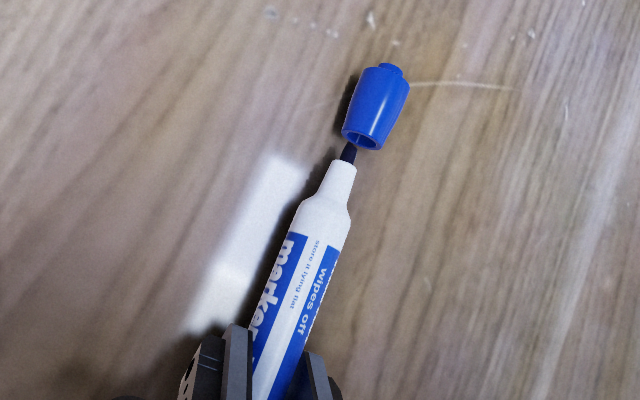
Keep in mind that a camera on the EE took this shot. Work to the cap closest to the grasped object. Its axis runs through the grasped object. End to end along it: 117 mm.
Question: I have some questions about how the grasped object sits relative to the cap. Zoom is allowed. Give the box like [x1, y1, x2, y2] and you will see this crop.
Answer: [270, 70, 430, 230]
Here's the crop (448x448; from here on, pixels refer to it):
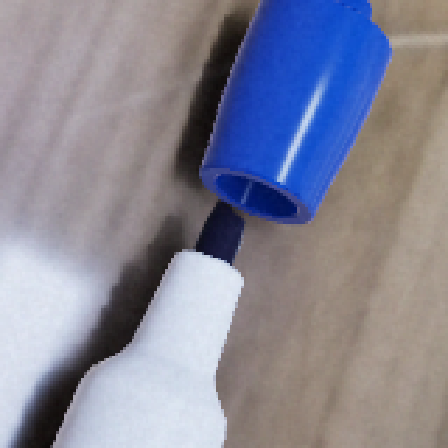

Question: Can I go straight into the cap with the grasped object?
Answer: Not yet. Move the grasped object 2.8 mm to the right and 3.7 mm away from the viewer. Then push it straight in.

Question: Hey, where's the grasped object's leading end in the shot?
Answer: (228, 200)

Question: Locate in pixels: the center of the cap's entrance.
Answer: (255, 197)

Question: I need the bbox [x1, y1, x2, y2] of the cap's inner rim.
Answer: [215, 176, 295, 217]

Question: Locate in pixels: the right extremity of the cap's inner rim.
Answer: (295, 213)

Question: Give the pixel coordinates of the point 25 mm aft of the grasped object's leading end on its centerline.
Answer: (153, 390)

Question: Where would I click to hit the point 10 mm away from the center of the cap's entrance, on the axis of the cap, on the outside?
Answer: (225, 269)

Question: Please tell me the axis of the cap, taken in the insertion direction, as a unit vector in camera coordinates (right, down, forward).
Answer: [0.38, -0.91, 0.18]

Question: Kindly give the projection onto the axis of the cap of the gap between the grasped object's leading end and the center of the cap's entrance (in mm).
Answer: 2.9 mm

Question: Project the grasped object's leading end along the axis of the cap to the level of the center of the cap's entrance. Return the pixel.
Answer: (237, 179)

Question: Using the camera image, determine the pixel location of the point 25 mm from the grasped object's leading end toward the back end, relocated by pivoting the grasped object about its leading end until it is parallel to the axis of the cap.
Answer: (149, 389)

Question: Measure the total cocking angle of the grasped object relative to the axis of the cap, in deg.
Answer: 1.5°
